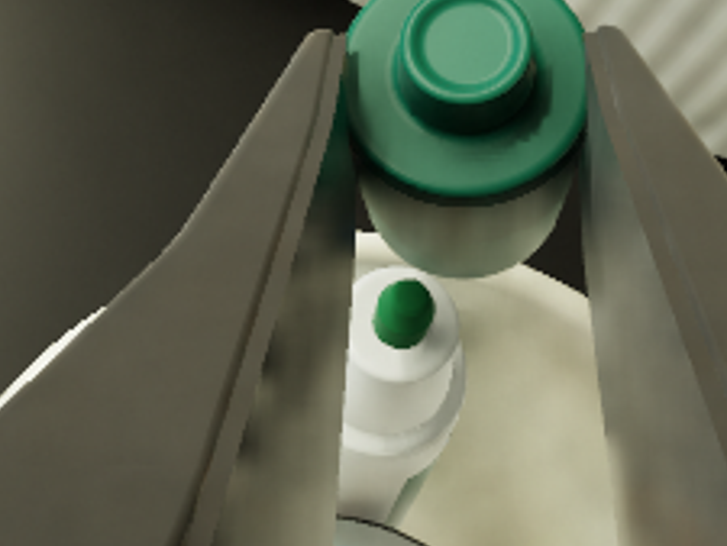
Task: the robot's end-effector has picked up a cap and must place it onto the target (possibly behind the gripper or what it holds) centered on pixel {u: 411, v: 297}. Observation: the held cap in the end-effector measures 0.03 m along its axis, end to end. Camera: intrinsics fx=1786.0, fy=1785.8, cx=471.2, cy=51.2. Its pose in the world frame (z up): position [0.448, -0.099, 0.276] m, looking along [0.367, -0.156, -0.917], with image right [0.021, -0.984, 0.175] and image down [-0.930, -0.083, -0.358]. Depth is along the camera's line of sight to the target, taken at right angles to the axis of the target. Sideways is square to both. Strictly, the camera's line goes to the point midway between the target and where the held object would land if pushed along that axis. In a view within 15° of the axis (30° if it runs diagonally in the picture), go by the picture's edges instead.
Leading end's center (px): (464, 186)
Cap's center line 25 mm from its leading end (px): (461, 64)
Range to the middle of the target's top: 15.7 cm
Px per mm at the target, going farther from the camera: 11.2
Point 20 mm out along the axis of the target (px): (448, 237)
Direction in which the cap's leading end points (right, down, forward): [0.00, 0.42, 0.91]
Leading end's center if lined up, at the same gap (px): (423, 277)
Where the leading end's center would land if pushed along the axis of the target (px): (450, 209)
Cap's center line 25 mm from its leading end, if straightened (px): (523, 86)
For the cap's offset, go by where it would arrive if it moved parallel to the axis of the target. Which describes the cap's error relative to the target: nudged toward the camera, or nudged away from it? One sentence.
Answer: It's nudged away from the camera.
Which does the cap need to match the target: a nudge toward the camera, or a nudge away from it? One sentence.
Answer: It needs a nudge toward the camera.
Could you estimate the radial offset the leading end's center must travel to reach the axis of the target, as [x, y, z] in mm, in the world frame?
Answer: [-8.2, 3.3, 0.0]
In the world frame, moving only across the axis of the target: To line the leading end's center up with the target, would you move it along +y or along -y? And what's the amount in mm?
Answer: +y, 3.3 mm
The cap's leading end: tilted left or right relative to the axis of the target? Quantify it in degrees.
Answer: Right, 11°
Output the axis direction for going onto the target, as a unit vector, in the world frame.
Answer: [0.00, 0.00, -1.00]
